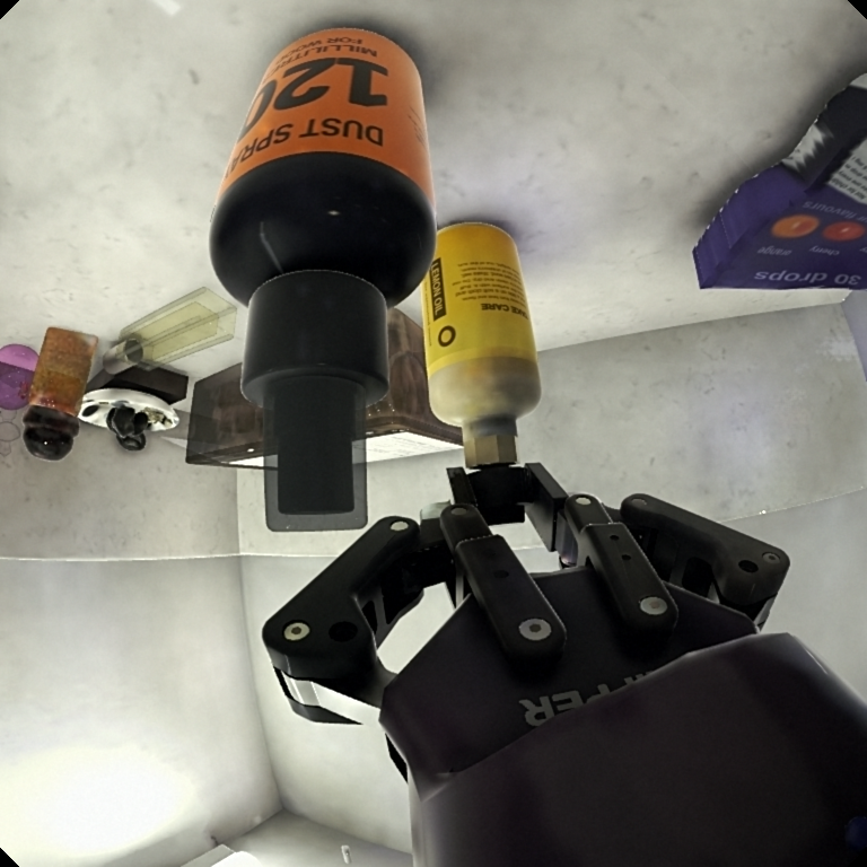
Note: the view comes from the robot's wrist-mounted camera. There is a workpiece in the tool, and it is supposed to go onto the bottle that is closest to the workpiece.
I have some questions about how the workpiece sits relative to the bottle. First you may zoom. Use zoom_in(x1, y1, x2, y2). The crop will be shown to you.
zoom_in(430, 440, 550, 560)
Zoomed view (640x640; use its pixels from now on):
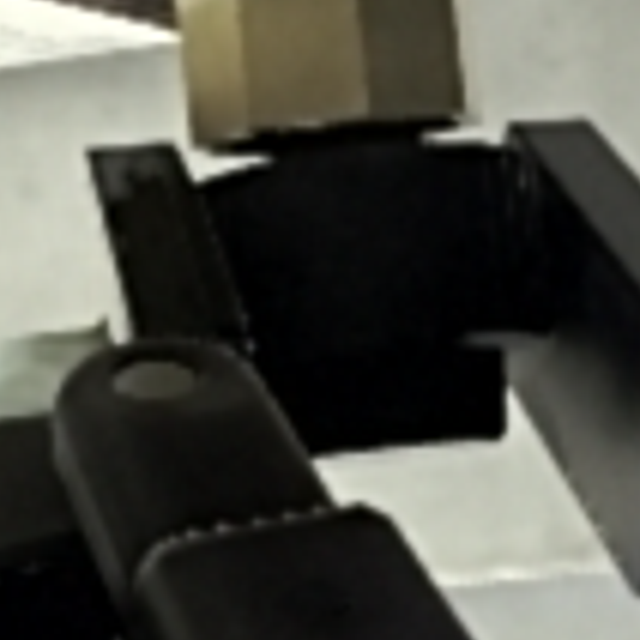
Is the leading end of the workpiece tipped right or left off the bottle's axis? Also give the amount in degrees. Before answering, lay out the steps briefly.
Leading end at (351,181)
20 mm back along its center line: (381,449)
If it were straight, that would be at (377,450)
The difference has a component of 3.7 px right
At about 13.71 px/mm, that's 3.7 / 13.71 = 0.3 mm
Its tail end leans asin(0.3 / 20) = 1° that way, so its leading end points left
=> left, 1°
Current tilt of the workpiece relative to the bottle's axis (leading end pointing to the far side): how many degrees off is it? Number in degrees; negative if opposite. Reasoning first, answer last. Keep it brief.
If it were straight, the workpiece would be seen about 84° from end-on
It's seen about 79° from end-on
Its tail end leans 84 - 79 = 5° to the near side, so its leading end points to the far side
=> 5
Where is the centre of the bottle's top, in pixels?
(338,137)
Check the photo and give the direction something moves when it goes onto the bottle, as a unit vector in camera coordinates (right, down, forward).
[-0.08, -0.97, 0.21]
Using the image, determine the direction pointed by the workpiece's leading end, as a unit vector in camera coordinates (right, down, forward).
[-0.08, -0.95, 0.29]
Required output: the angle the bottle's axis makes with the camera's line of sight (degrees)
83°
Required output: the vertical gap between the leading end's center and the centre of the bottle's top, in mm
3.3 mm
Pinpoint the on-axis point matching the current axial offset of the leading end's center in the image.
(342,181)
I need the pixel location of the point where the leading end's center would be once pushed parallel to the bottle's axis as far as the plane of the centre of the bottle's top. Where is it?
(347,136)
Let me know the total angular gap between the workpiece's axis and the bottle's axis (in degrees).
5°
